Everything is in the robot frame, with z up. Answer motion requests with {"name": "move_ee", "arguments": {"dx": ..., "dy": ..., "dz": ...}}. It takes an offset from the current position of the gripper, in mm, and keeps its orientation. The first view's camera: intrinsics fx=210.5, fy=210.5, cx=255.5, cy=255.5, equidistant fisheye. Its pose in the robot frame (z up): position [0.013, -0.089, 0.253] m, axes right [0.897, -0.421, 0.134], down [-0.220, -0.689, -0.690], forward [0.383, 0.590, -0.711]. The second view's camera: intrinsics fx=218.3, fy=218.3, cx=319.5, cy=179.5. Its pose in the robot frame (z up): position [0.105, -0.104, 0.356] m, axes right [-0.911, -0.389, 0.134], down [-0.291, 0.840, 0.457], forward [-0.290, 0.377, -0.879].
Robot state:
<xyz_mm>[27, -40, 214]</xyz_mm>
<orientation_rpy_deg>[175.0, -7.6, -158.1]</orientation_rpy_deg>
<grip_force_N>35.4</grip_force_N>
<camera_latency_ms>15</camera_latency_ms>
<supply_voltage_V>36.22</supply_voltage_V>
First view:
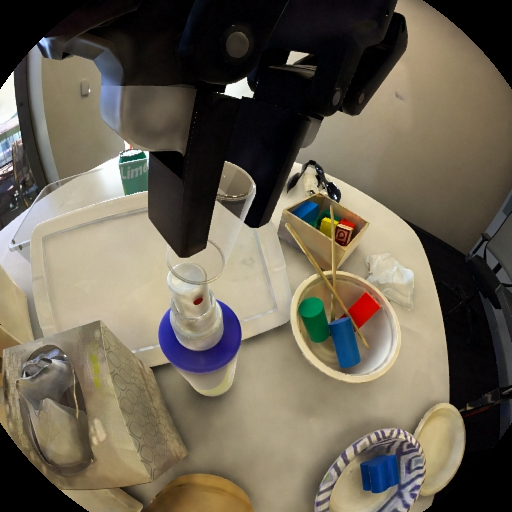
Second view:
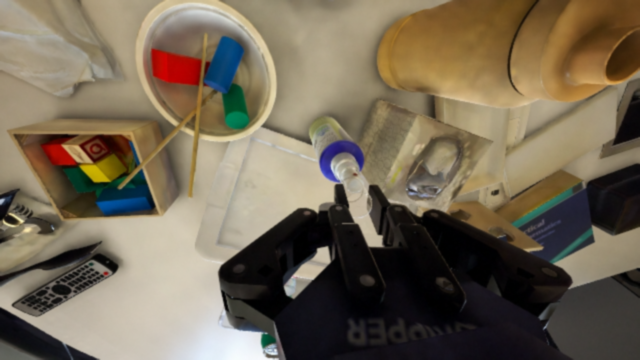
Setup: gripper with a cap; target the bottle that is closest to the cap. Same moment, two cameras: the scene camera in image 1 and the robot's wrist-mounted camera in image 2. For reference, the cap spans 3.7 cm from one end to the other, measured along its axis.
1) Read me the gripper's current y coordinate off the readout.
-40 mm
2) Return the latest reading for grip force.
35.4 N
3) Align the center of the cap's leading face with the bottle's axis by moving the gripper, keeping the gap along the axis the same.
{"name": "move_ee", "arguments": {"dx": -5, "dy": -3, "dz": 0}}
